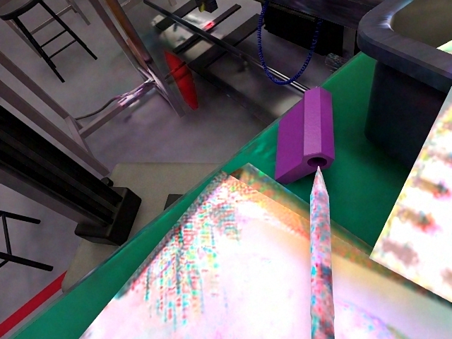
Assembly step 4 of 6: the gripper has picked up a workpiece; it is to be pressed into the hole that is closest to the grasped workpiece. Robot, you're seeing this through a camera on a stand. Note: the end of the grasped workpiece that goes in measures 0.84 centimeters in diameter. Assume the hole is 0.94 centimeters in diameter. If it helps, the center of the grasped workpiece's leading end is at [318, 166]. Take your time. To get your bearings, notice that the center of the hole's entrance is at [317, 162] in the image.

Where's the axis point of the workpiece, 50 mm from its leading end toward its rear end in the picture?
[321, 272]
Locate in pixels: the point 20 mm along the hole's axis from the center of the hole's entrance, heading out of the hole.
[317, 198]
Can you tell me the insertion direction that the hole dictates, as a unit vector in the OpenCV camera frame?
[0.15, -0.85, 0.50]
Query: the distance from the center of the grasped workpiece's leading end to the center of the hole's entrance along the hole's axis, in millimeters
2.6 mm
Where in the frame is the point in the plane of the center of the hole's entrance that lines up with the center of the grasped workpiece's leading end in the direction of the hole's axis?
[318, 161]
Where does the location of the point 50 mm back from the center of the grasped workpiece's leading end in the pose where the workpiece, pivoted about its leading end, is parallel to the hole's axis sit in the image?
[320, 271]
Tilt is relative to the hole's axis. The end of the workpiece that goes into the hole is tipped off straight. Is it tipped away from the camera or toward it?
toward
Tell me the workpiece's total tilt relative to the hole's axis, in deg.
4°
